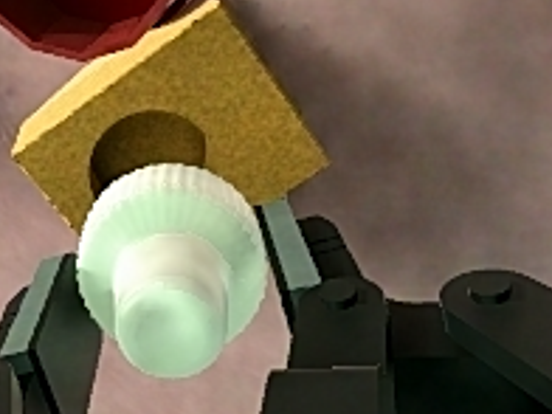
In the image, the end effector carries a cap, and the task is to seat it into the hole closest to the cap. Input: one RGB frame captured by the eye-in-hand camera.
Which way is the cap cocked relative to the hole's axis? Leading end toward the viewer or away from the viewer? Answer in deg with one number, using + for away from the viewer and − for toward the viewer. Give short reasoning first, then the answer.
If it were straight, the cap would be seen about 27° from end-on
It's seen about 26° from end-on
Its tail end leans 27 - 26 = 1° toward the viewer, so its leading end points away from the viewer
Answer: +1
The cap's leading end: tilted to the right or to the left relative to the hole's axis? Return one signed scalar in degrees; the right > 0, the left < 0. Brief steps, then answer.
Leading end at (171, 246)
30 mm back along its center line: (170, 322)
If it were straight, that would be at (189, 323)
The difference has a component of 18.2 px to the left
At about 5.61 px/mm, that's 18.2 / 5.61 = 3.2 mm
Its tail end leans asin(3.2 / 30) = 6° that way, so its leading end points to the right
Answer: +6
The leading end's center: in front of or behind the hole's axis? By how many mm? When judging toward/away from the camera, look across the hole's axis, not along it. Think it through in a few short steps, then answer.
Leading end at (171, 246), hole at (152, 172)
Gap along the axis ≈ 66.9 mm
Pushed straight in, it lands at (148, 149)
Its miss has a component of 23.0 px toward the viewer
Scale that way ≈ 2.96 px/mm
Offset = 23.0 / 2.96 = 7.8 mm
Answer: in front, 7.8 mm
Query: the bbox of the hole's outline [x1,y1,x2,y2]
[88, 110, 216, 231]
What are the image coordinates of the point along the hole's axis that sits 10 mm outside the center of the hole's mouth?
(155, 183)
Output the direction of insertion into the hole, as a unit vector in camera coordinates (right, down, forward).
[-0.04, -0.26, 0.96]
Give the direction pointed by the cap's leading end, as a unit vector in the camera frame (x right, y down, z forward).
[0.07, -0.26, 0.96]
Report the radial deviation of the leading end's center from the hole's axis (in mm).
7.8 mm
